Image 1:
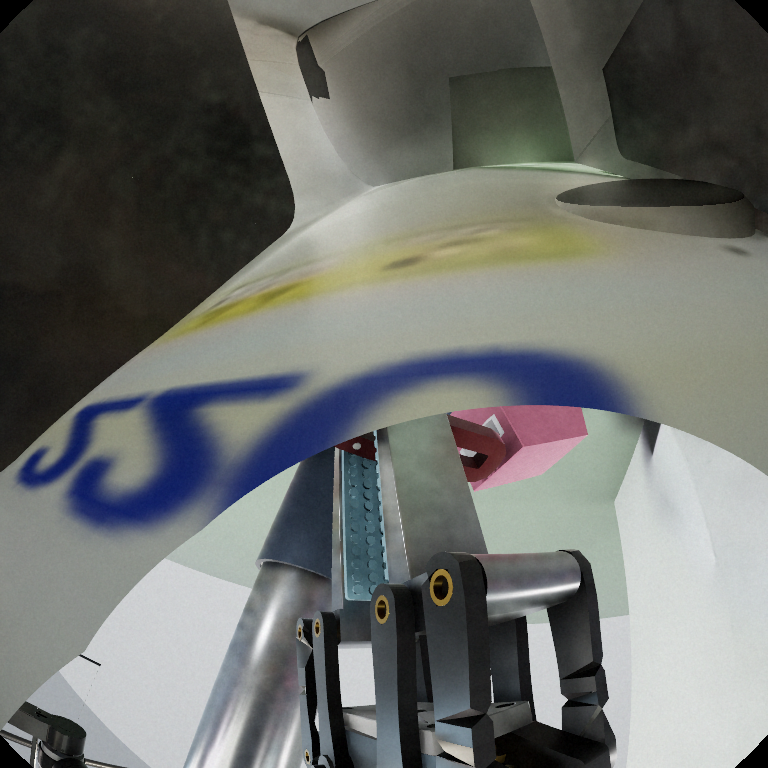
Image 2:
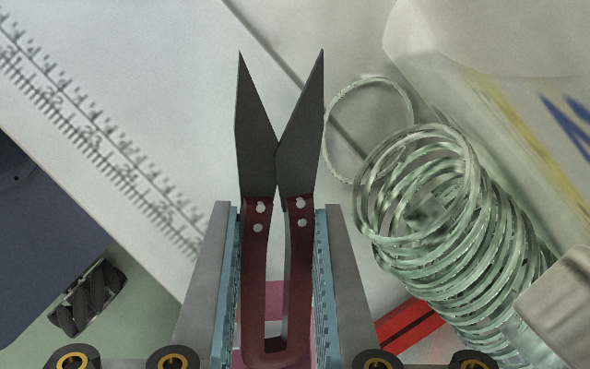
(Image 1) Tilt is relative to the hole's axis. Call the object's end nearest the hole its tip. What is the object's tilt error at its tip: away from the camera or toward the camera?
The tip is off by 2° toward the camera.
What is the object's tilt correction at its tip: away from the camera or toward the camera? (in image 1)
The tip needs 2° away from the camera.
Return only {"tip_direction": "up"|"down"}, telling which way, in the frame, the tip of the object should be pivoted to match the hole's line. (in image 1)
{"tip_direction": "up"}
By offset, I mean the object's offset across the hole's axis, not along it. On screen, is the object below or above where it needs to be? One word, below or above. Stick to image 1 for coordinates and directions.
below
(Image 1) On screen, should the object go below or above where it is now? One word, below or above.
above
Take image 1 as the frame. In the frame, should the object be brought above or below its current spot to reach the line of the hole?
Above
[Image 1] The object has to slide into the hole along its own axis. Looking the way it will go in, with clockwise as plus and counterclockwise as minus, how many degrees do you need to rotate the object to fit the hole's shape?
+15°
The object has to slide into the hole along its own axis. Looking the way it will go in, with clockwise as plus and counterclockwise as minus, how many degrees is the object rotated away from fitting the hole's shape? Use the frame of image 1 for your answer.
-15°
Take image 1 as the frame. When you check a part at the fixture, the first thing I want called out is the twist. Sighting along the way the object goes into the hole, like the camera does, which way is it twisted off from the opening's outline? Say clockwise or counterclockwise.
counterclockwise
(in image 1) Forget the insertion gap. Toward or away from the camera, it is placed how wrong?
Too much toward the camera
